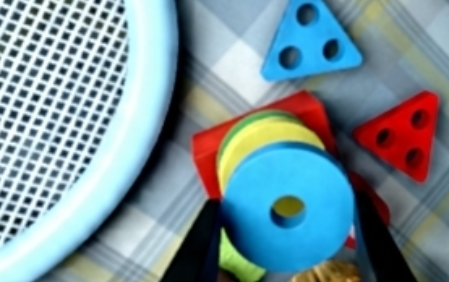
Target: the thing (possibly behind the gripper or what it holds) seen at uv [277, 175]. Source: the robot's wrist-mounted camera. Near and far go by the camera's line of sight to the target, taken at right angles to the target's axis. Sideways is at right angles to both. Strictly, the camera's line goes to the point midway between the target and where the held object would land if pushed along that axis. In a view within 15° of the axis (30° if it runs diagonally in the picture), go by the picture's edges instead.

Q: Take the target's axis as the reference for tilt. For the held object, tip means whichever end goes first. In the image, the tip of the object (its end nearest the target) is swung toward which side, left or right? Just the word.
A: right
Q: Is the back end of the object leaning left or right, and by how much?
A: Left, 13.3°
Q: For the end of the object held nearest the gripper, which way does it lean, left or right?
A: left
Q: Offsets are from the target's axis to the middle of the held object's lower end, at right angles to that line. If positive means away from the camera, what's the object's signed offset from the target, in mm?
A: -1.9 mm
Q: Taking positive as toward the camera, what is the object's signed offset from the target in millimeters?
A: +1.9 mm
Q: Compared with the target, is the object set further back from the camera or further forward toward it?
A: Further forward
